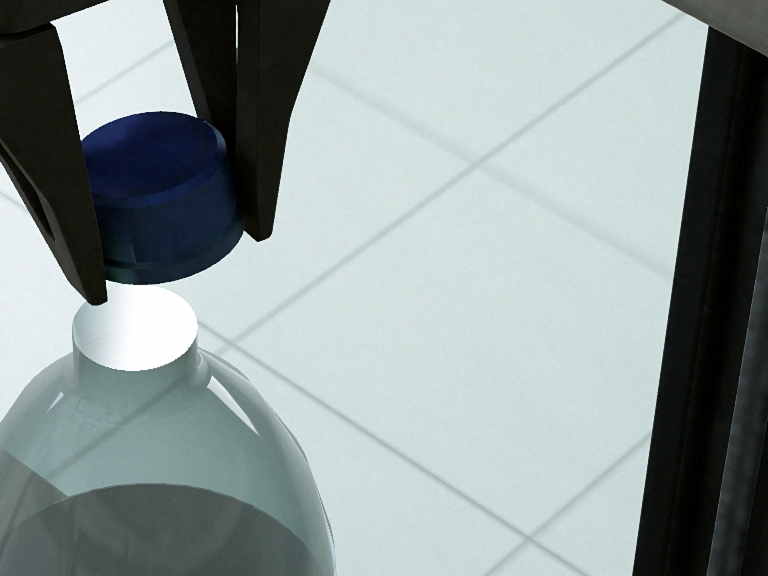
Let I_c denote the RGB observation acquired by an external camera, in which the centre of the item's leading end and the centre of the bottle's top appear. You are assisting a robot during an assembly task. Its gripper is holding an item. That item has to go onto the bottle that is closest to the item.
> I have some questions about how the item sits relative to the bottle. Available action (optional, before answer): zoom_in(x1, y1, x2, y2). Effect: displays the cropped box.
zoom_in(0, 110, 360, 470)
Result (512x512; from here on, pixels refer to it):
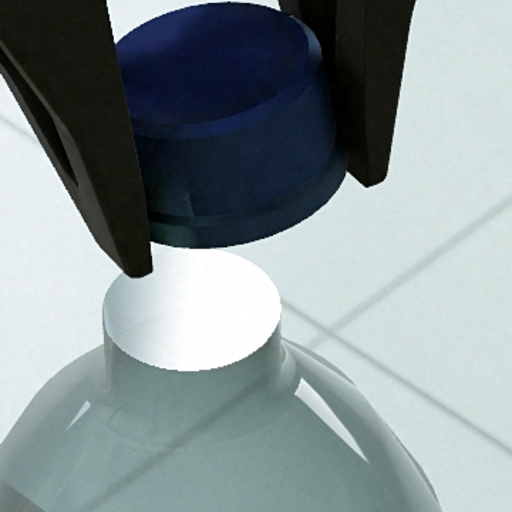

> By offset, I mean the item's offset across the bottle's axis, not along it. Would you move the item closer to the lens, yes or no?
Yes

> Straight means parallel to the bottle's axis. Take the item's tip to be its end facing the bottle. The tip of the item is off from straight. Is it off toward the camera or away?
toward

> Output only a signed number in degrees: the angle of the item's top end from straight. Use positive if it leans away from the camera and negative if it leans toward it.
6

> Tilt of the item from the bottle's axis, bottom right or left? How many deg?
Right, 9°

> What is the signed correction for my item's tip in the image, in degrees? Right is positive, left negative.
-9°

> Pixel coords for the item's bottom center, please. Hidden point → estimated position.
(228, 174)

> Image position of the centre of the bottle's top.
(191, 308)

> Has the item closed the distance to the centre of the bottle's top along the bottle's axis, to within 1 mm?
No

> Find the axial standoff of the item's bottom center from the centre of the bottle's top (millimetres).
17 mm

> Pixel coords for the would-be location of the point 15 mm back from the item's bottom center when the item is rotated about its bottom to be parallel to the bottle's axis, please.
(226, 96)

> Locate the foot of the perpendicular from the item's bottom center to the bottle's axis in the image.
(188, 224)

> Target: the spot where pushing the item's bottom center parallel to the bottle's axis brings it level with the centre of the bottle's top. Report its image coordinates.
(230, 258)

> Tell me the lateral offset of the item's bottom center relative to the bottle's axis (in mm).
12 mm
